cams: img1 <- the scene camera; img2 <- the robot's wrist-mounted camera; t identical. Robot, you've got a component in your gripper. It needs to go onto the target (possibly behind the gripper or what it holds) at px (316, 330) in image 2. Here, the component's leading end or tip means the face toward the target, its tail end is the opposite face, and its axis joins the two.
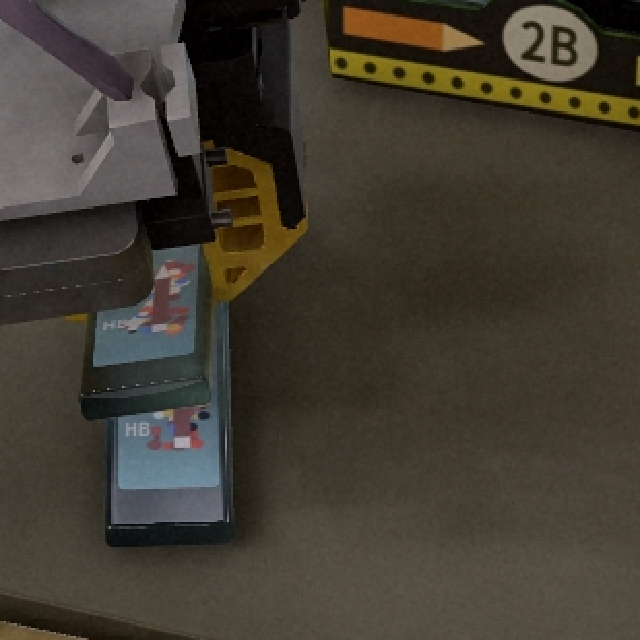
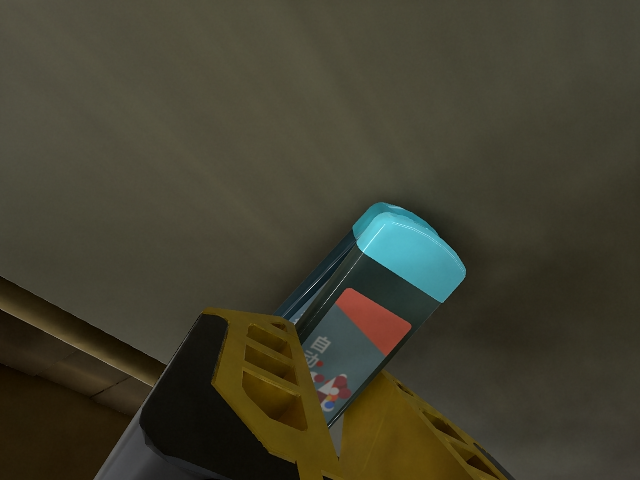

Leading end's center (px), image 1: (155, 304)
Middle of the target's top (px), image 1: (167, 360)
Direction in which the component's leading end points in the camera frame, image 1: [0.12, 0.87, 0.47]
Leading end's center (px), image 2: (316, 363)
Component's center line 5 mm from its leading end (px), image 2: (317, 374)
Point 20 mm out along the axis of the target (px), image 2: (318, 380)
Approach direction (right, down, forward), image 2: [-0.03, -0.60, 0.80]
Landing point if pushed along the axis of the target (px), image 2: (315, 324)
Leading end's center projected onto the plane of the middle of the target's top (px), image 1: (157, 352)
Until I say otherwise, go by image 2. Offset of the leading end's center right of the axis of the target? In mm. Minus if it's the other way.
-0.2
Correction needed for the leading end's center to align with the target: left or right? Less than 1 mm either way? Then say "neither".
neither
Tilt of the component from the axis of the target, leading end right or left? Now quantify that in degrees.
Left, 3°
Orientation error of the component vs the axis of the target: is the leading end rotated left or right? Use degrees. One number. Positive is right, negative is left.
-3
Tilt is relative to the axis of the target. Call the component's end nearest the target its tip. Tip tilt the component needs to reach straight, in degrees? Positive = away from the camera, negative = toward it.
-18°
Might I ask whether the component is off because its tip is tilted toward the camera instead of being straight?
No
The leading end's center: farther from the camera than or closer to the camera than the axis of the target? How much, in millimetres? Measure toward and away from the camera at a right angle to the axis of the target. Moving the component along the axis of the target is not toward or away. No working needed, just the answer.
Closer, 3.9 mm
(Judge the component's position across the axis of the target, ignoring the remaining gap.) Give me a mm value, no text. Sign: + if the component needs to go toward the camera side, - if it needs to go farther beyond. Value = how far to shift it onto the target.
-3.9
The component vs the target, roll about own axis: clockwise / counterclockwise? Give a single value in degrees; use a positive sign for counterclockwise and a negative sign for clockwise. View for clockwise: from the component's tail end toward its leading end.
0
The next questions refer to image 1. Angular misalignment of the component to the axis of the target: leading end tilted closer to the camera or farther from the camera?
Closer
